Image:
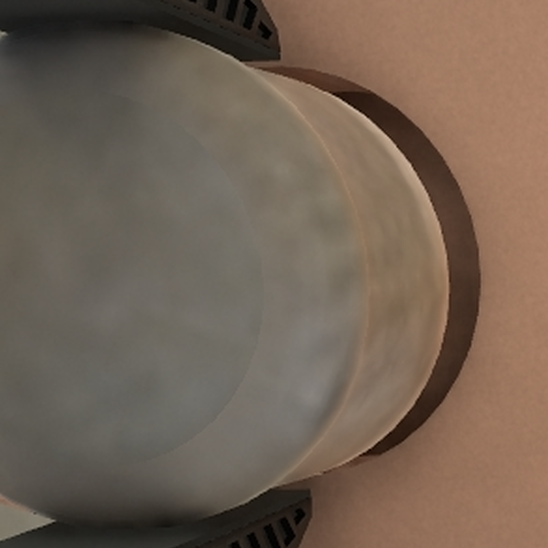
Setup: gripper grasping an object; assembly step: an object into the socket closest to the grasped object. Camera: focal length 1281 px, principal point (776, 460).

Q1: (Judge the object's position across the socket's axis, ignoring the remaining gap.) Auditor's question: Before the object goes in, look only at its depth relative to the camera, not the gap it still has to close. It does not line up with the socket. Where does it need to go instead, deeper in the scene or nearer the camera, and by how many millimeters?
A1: Nearer the camera, 0.9 mm
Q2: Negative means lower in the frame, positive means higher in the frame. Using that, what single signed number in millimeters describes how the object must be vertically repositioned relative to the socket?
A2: +1.1 mm
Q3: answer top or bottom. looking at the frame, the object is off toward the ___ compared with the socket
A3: bottom
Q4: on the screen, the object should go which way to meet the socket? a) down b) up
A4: b
